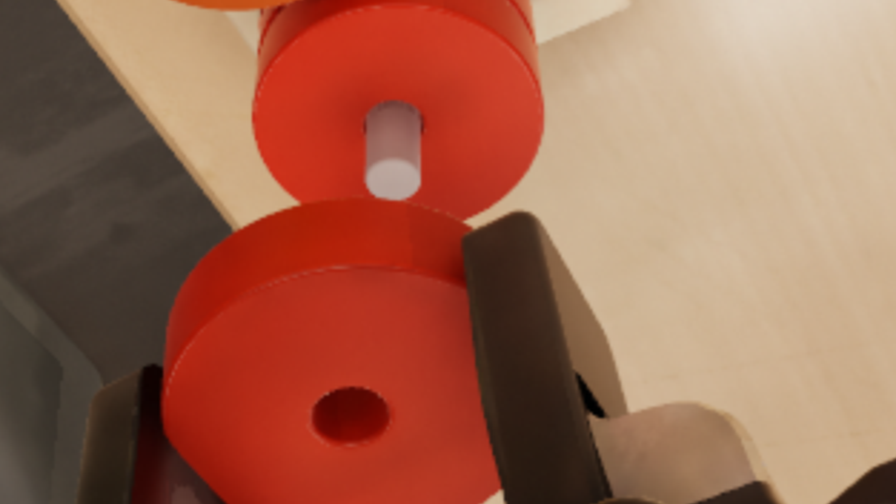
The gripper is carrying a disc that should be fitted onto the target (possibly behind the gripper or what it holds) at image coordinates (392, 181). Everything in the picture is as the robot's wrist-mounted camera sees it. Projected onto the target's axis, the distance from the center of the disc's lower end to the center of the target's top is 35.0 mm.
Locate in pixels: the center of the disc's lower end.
[352, 340]
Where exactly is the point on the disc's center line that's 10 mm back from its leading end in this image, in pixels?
[356, 412]
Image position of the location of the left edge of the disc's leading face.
[166, 345]
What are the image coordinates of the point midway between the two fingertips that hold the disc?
[350, 354]
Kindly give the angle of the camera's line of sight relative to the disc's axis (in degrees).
43
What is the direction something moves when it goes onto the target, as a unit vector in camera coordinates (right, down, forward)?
[0.00, -0.58, 0.81]
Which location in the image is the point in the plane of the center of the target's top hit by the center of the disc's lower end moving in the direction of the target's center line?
[358, 124]
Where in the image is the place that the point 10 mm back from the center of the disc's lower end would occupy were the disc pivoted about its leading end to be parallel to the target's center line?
[350, 416]
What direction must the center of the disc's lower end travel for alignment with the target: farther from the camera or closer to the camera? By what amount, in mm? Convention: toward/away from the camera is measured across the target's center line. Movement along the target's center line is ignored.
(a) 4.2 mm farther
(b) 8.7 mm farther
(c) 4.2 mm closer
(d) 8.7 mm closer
b
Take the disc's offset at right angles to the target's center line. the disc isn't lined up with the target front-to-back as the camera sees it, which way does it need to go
back, away from the camera
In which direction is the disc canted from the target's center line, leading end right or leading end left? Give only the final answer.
Left
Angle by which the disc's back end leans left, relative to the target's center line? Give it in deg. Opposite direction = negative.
-4
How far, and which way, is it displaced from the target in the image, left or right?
4.1 mm left
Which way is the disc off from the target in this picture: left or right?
left
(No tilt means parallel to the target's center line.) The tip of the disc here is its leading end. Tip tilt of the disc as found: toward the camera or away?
As found, the tip is tilted 3° away from the camera.
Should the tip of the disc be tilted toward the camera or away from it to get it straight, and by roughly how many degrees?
Toward the camera, 3°
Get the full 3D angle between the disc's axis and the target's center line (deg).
5
